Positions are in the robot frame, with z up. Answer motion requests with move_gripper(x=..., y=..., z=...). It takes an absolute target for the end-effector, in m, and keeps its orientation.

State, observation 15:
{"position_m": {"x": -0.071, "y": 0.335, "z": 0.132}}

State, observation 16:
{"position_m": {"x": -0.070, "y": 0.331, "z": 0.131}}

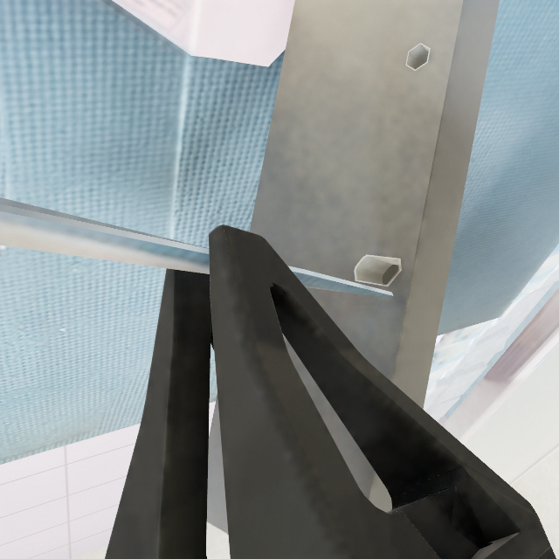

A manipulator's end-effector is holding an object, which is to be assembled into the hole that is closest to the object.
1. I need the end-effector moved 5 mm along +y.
move_gripper(x=-0.070, y=0.336, z=0.131)
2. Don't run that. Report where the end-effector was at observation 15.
{"x": -0.071, "y": 0.335, "z": 0.132}
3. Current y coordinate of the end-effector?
0.331 m
